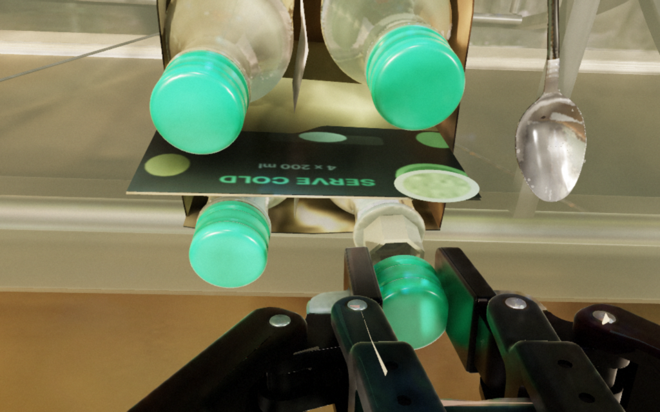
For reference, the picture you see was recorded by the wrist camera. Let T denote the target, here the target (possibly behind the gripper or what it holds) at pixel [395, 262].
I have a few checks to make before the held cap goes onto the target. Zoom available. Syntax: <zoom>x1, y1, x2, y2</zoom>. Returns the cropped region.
<zoom>310, 240, 460, 390</zoom>
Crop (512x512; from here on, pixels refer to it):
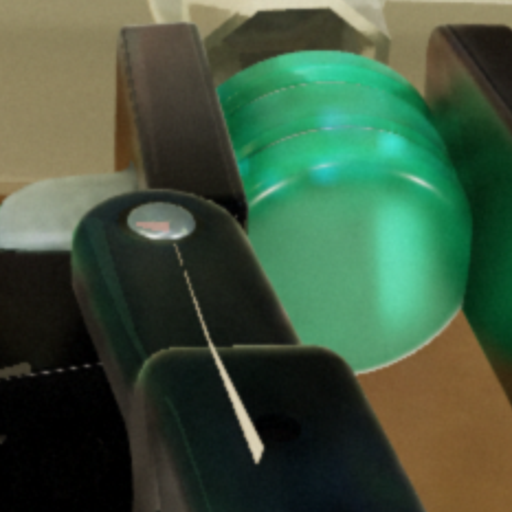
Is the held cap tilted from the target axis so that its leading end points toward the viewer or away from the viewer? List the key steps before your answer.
If it were straight, the held cap would be seen about 43° from end-on
It's seen about 38° from end-on
Its tail end leans 43 - 38 = 5° toward the viewer, so its leading end points away from the viewer
Answer: away
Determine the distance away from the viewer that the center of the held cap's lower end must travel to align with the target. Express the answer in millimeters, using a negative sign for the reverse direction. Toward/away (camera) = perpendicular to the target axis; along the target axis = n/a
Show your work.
Leading end at (305, 158), target at (289, 75)
Gap along the axis ≈ 8.2 mm
Pushed straight on, it lands at (293, 102)
Its miss has a component of 27.5 px away from the viewer
Scale that way ≈ 7.76 px/mm
Offset = 27.5 / 7.76 = 3.5 mm
Answer: -3.5
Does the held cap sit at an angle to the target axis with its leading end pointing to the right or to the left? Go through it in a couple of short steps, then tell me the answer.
Leading end at (305, 158)
10 mm back along its center line: (324, 225)
If it were straight, that would be at (321, 233)
The difference has a component of 4.1 px to the right
At about 11.14 px/mm, that's 4.1 / 11.14 = 0.4 mm
Its tail end leans asin(0.4 / 10) = 2° that way, so its leading end points to the left
Answer: left
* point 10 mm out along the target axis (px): (305, 143)
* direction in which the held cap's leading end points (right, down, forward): [-0.05, -0.47, 0.88]
